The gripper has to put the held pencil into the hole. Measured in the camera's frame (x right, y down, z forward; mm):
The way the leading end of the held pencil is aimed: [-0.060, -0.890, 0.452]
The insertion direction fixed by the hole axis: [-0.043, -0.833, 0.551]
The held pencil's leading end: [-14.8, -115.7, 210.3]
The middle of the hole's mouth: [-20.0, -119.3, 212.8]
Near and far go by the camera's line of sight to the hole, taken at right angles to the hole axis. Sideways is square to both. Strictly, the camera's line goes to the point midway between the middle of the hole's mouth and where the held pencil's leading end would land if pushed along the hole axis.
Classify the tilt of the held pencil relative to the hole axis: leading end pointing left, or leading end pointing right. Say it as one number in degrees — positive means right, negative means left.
-1
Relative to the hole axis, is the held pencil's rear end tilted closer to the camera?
no
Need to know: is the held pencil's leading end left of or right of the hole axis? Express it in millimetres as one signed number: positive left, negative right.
-4.9
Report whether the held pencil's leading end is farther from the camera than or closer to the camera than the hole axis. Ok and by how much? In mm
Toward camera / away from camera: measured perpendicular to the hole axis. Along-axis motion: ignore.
closer, 0.5 mm
